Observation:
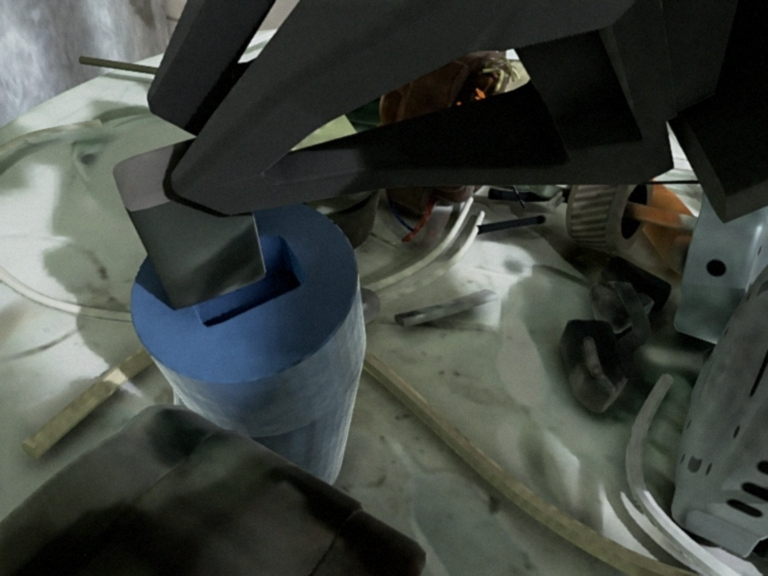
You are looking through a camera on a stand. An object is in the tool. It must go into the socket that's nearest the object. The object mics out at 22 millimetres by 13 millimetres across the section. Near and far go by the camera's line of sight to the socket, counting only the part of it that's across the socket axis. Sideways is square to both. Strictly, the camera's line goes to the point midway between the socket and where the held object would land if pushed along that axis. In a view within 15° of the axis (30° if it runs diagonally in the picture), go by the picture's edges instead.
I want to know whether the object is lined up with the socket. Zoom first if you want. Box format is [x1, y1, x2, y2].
[0, 90, 310, 400]
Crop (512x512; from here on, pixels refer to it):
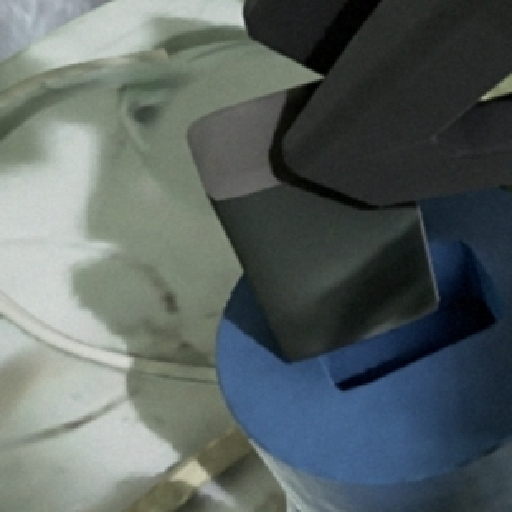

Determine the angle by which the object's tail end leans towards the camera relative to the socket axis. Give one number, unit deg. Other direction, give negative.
4

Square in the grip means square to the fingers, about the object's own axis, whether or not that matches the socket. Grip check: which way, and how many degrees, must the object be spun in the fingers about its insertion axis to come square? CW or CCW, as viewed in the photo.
CW 10°

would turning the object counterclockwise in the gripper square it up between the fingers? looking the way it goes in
no

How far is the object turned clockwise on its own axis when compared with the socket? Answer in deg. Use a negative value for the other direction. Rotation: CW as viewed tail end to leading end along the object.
3

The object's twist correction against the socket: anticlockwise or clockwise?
The twist correction is anticlockwise.

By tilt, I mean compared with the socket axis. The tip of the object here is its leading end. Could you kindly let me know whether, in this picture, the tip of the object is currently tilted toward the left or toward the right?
The tip is tilted toward the left.

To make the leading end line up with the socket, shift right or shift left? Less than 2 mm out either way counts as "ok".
Right

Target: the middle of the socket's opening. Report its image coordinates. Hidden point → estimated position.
(403, 312)

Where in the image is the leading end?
(354, 307)

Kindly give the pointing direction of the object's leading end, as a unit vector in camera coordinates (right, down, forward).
[-0.04, 0.53, 0.84]

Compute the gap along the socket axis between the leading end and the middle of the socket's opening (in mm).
1.9 mm

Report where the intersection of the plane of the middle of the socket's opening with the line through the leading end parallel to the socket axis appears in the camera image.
(358, 315)

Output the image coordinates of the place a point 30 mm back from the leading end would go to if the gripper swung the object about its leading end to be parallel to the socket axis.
(287, 155)
